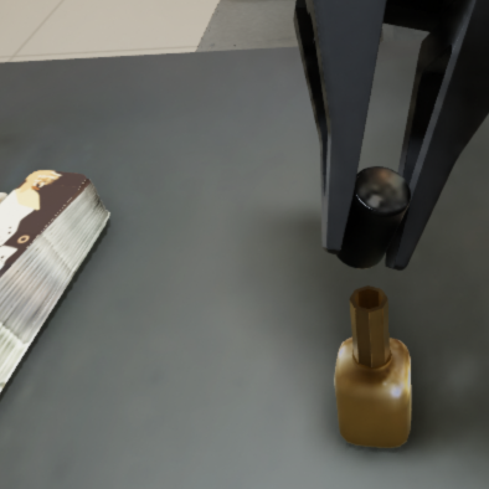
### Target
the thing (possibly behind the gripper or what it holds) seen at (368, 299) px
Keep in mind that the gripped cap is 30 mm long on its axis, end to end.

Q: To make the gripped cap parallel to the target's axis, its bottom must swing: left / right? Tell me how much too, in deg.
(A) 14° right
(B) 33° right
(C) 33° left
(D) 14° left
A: A

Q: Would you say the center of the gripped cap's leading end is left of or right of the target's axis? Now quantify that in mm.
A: left, 2.2 mm

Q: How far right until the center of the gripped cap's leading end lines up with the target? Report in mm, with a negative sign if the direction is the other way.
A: +2.2

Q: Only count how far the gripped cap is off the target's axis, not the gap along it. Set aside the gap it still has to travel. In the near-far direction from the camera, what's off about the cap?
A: It's too near the camera.

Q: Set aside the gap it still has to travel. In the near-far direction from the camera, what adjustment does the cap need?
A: Move it farther from the camera.

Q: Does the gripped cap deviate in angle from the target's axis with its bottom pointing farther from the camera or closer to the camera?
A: farther

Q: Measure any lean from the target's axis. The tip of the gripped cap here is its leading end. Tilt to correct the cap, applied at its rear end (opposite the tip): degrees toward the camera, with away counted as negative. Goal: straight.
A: -19°

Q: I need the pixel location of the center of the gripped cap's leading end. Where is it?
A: [358, 246]

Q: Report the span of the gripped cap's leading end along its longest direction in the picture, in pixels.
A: 55 px

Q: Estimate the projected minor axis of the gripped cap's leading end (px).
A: 46 px

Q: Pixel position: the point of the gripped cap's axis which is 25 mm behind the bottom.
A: [377, 198]

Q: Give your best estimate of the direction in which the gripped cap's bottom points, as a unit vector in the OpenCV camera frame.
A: [-0.10, 0.56, 0.82]

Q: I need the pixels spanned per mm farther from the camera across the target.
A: 2.3

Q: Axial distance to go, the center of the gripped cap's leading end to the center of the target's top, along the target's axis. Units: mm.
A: 25.3 mm

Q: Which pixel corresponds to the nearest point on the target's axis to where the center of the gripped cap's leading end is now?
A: [365, 237]

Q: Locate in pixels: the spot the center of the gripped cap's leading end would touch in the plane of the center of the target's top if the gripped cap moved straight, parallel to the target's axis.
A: [362, 308]

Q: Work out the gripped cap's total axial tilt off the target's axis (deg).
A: 24°

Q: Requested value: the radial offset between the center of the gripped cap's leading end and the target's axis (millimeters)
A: 4.5 mm
